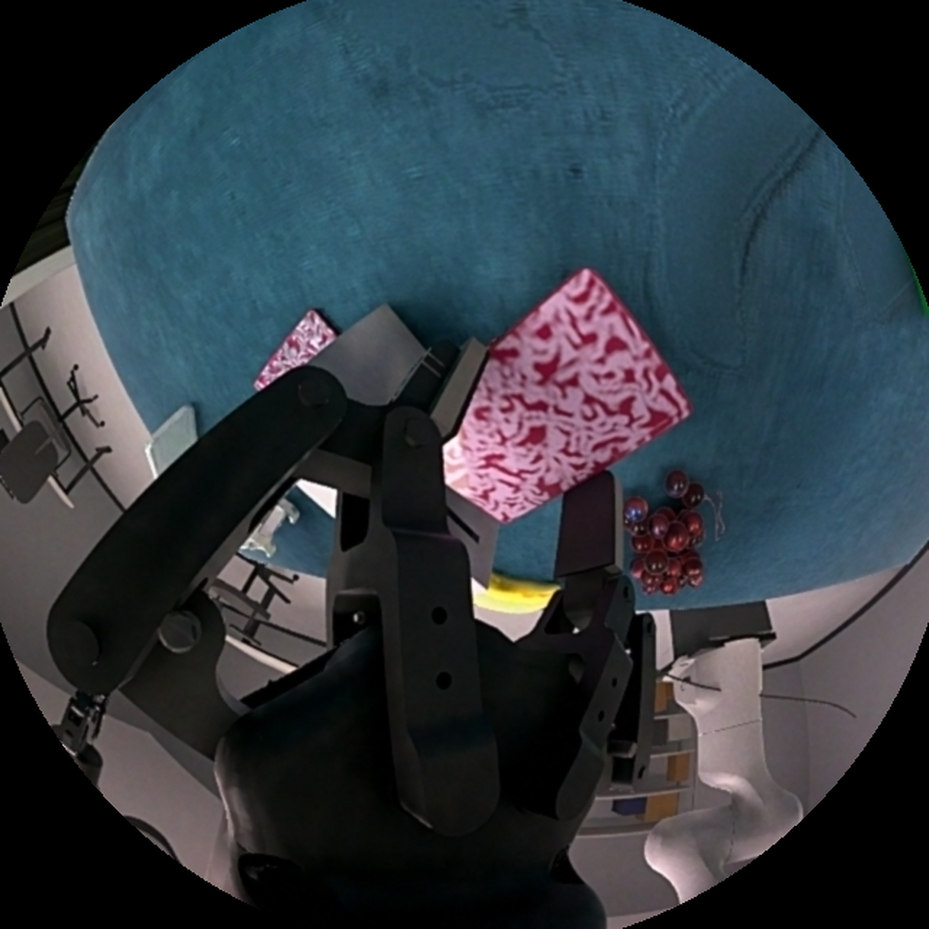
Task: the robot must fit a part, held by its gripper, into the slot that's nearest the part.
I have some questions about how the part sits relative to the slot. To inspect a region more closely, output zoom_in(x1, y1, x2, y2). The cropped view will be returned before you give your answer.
zoom_in(230, 270, 730, 770)
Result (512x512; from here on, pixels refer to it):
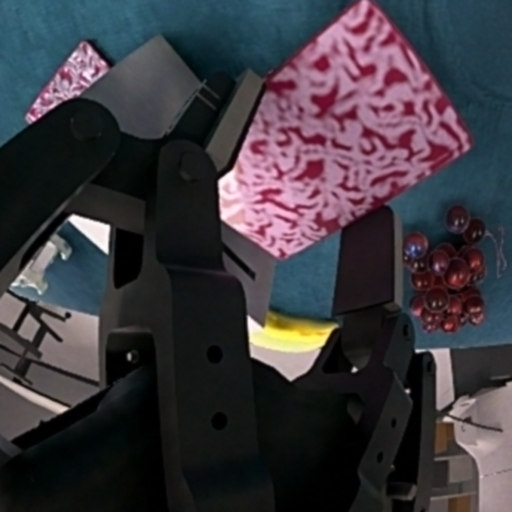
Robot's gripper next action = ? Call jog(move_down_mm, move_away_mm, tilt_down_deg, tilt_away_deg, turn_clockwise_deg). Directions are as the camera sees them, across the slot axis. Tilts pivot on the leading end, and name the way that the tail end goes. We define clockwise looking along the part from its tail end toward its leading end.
jog(-0.9, -0.3, 10, 6, 1)
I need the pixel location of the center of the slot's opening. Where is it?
(205, 229)
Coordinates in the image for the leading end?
(228, 222)
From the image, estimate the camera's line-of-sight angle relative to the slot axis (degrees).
51
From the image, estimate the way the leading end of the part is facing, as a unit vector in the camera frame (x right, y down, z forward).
[-0.64, 0.48, 0.59]
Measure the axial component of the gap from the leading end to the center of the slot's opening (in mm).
11.8
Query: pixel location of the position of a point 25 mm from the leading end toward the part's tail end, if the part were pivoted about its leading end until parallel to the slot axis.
(283, 199)
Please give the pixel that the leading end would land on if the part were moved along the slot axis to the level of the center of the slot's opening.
(206, 231)
